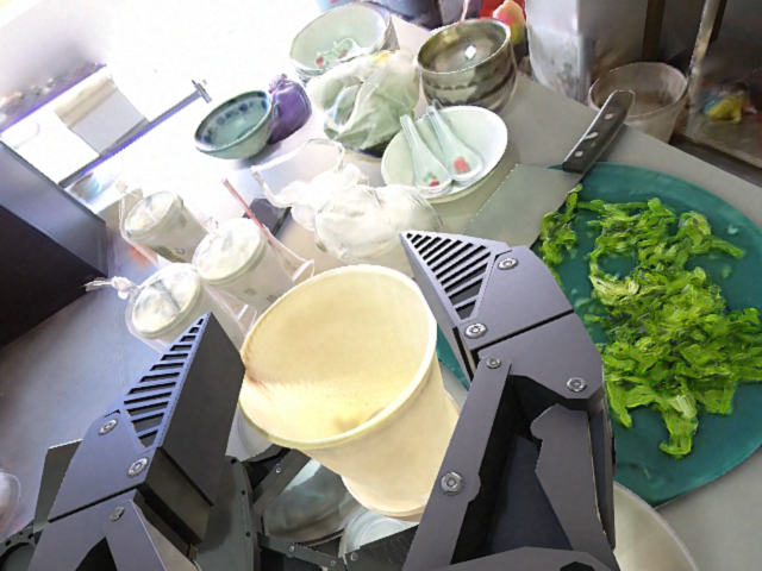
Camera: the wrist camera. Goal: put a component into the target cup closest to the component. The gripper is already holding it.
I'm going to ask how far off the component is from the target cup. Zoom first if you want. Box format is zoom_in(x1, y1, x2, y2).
zoom_in(260, 251, 580, 571)
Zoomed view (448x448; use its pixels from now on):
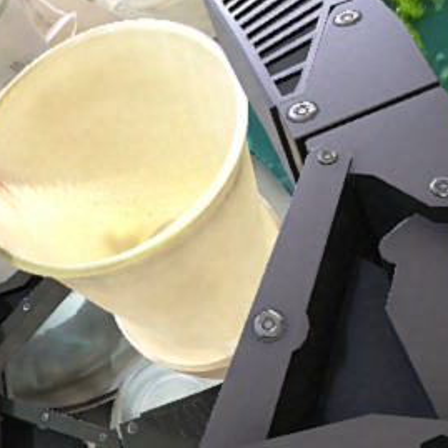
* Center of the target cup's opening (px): [193, 263]
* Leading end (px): [201, 276]
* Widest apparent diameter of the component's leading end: 142 px
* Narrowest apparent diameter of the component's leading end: 129 px
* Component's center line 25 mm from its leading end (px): [182, 248]
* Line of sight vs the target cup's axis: 24°
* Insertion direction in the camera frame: [0.35, 0.54, 0.77]
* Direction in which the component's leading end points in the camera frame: [0.31, 0.66, 0.69]
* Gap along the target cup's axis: 18.8 mm
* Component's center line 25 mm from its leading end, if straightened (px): [179, 258]
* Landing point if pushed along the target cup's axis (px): [216, 288]
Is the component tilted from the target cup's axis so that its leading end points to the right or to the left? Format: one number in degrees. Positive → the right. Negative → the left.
-2
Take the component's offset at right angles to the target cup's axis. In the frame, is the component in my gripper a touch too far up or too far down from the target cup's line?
down
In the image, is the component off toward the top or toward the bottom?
Bottom
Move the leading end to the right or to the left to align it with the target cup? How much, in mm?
Left, 9.4 mm
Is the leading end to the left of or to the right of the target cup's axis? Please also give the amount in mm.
Right, 9.4 mm
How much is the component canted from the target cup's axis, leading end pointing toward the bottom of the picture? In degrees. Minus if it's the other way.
9
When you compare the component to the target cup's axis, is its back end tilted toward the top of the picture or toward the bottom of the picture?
Up
